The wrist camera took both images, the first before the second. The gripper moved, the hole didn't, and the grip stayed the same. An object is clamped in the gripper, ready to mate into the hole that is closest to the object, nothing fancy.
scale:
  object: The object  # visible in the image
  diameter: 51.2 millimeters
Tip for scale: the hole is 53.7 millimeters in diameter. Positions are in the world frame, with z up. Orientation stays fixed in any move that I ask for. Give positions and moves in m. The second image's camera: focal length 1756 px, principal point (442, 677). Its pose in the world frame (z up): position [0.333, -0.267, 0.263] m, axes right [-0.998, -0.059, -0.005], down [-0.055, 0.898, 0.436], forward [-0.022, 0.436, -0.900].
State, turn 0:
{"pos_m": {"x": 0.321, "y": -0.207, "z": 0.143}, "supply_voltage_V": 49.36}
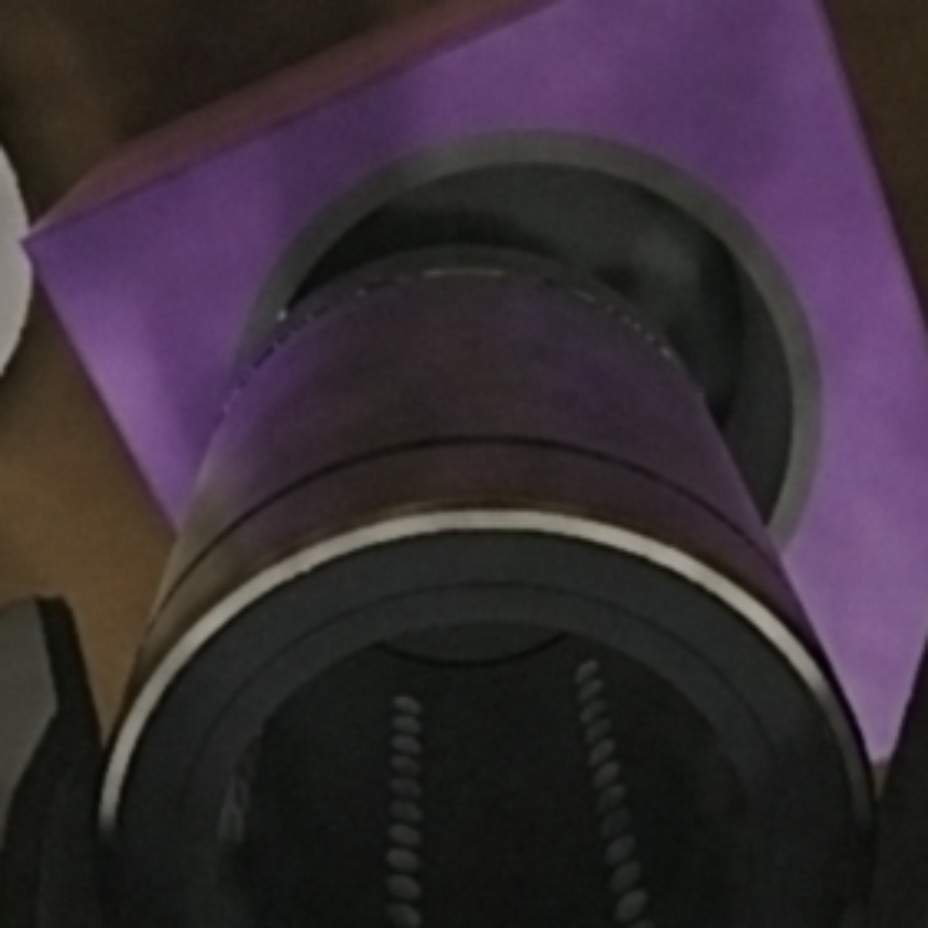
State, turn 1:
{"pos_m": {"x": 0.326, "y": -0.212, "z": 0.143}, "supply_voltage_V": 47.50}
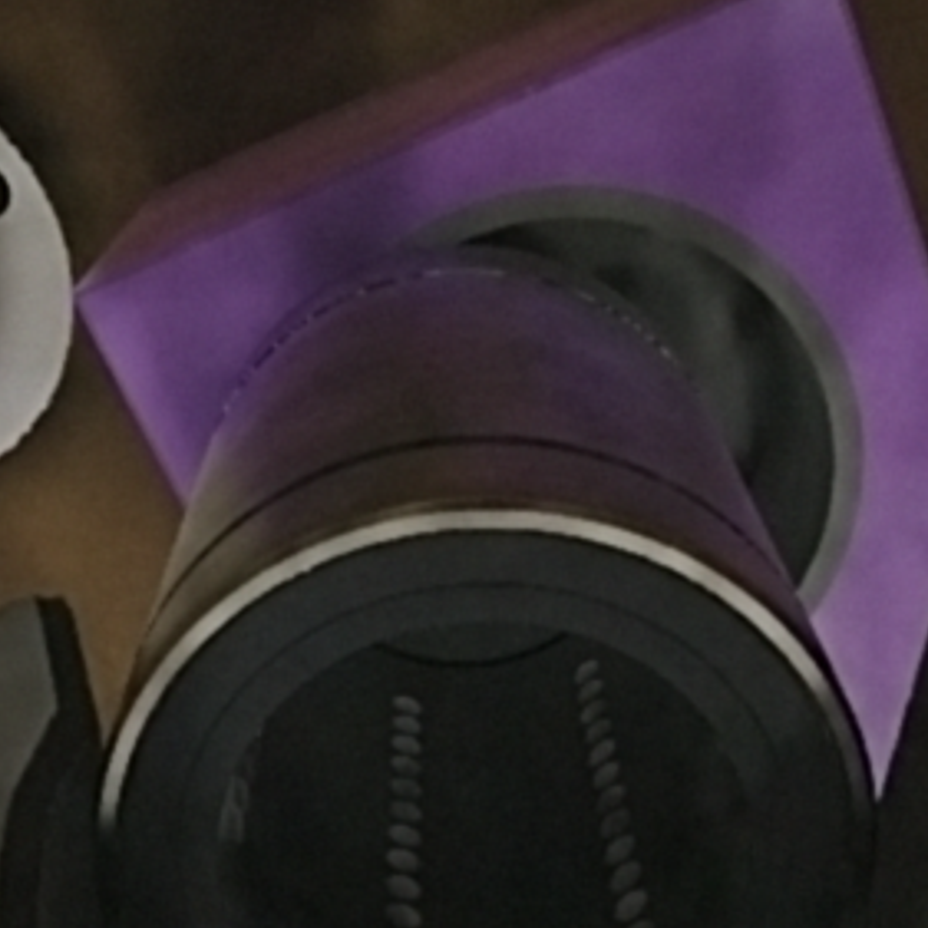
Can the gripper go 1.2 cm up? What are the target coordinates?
{"x": 0.326, "y": -0.212, "z": 0.155}
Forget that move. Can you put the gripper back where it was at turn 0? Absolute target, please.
{"x": 0.321, "y": -0.207, "z": 0.143}
